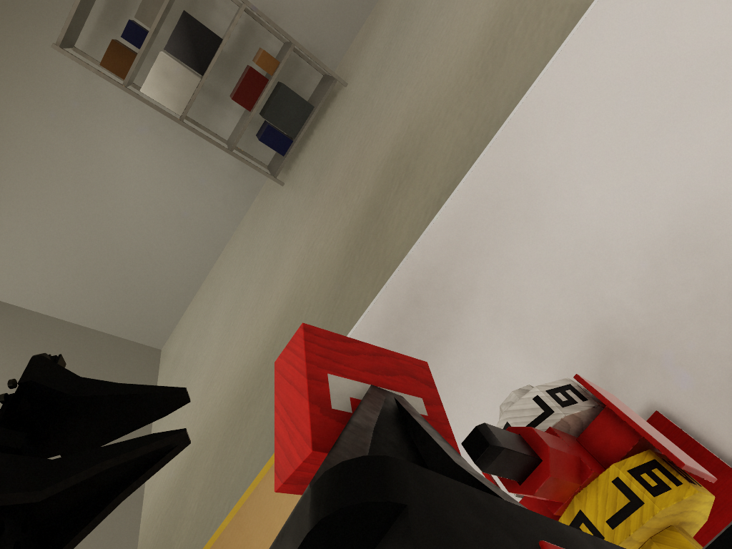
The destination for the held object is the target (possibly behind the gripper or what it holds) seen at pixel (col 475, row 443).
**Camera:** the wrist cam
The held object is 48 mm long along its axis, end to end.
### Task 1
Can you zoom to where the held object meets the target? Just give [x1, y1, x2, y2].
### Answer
[310, 309, 550, 549]
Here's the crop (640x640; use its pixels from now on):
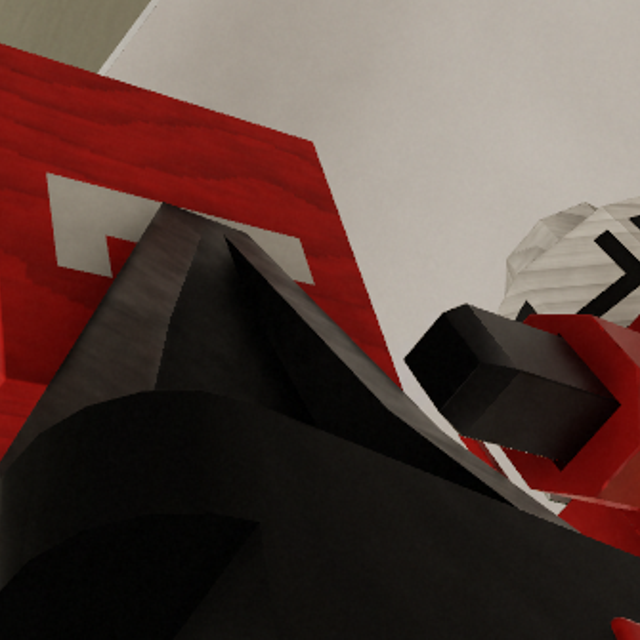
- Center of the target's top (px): (440, 359)
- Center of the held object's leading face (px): (313, 320)
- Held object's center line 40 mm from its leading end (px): (16, 255)
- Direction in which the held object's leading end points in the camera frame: [0.83, 0.34, 0.45]
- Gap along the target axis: 24.7 mm
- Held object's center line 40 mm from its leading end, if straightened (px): (43, 238)
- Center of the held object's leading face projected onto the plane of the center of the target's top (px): (440, 359)

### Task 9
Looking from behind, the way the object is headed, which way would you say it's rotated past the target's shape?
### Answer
Clockwise.

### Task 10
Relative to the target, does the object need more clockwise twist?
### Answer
No.

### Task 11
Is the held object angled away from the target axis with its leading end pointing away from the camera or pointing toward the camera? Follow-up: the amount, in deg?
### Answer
Toward, 6 deg

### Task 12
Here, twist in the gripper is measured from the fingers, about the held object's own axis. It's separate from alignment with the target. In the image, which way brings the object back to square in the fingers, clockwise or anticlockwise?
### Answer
anticlockwise

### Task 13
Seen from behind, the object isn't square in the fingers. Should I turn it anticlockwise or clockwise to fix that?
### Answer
anticlockwise

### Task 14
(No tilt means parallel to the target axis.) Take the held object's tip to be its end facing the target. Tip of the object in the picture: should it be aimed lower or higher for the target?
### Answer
lower

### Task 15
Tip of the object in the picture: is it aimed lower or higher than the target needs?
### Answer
higher
